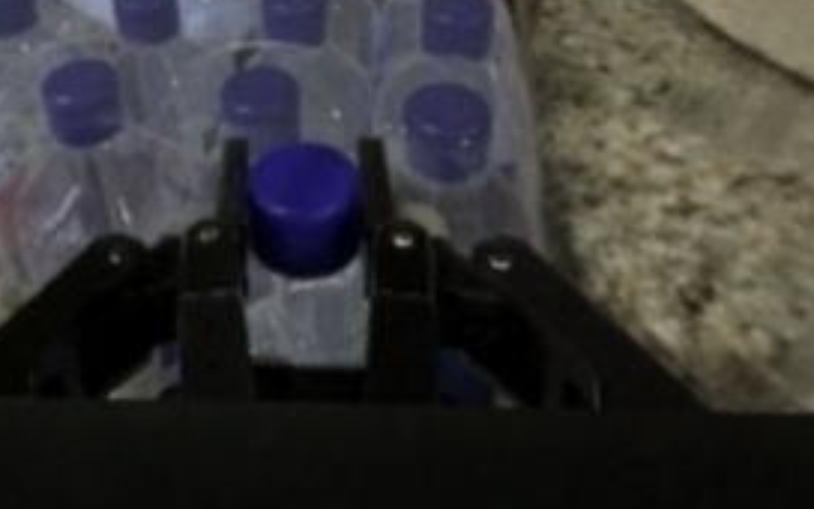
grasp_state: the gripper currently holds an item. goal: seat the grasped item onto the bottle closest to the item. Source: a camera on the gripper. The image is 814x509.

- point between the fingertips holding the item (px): x=302, y=169
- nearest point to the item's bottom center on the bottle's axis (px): x=316, y=241
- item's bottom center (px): x=305, y=235
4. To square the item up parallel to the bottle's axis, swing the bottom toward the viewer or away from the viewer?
away
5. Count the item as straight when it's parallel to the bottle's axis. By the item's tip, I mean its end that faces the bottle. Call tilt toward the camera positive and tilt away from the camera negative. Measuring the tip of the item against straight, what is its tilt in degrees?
+4°
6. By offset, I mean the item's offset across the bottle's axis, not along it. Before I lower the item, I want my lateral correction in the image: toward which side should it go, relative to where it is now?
The right.
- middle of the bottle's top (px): x=317, y=263
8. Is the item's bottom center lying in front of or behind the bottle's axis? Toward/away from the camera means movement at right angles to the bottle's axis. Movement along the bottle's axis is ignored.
behind
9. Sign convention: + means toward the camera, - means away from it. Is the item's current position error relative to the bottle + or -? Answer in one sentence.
The error is -.
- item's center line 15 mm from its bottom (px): x=302, y=190
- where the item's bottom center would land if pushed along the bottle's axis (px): x=307, y=257
